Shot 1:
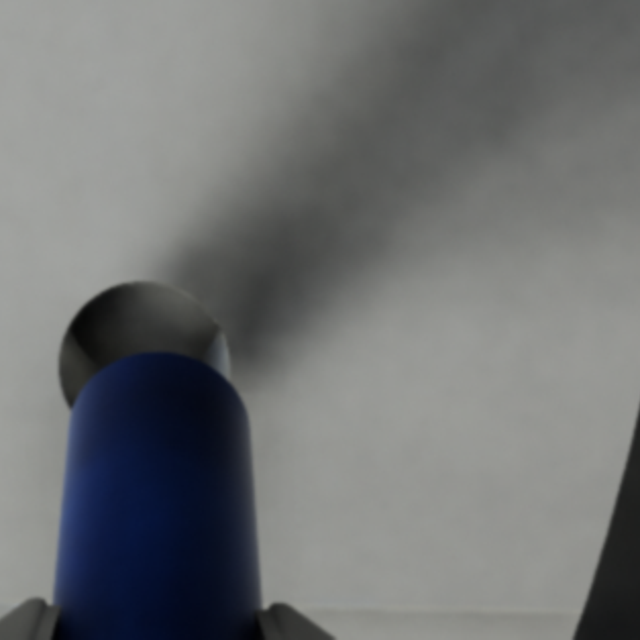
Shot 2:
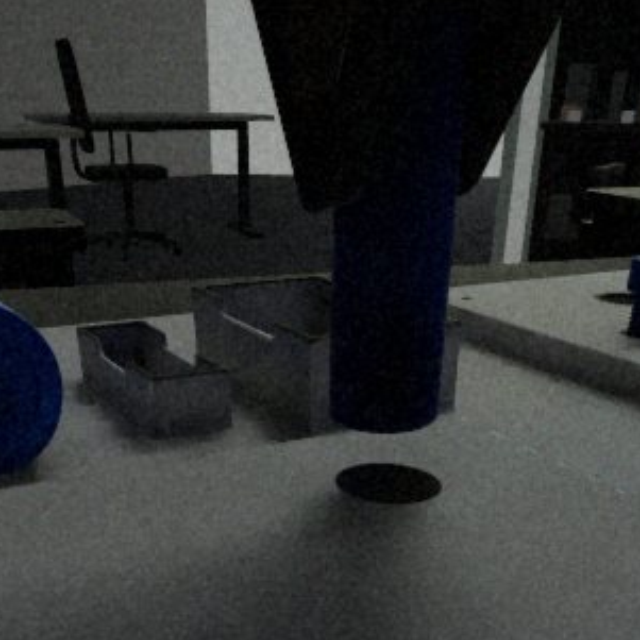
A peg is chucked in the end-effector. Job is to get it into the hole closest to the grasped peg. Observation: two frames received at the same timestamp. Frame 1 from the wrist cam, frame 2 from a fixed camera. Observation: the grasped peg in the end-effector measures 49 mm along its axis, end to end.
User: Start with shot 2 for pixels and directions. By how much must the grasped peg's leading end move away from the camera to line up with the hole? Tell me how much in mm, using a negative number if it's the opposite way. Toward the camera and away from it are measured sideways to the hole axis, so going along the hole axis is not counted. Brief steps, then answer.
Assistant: Shot 2: leading end at [382, 417], hole at [389, 481]
Shot 1: leading end at [159, 430], hole at [141, 368]
Let g be the gap along the axis, d the offset away from shot 2's camera, and s the offset to the right in shot 2
s ≈ -1.6 mm
In shot 2 it looks 9.2 mm out along the axis: 0.93 g + 0.36 d = 9.2
In shot 1 it looks 5.1 mm out along the axis: 0.49 g + 0.74 d - 0.46 s = 5.1
Solving: g = 10.2 mm, d = -0.9 mm
=> 0.9
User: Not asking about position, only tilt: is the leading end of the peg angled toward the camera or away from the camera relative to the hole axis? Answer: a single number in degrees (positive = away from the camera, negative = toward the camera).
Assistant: 0
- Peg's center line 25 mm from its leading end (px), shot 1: [157, 608]
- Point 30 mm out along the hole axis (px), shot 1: [133, 565]
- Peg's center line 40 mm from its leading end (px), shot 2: [400, 99]
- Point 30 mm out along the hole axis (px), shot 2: [403, 272]
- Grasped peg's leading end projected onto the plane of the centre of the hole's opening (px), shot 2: [378, 483]
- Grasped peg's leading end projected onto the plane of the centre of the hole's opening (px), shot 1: [160, 370]
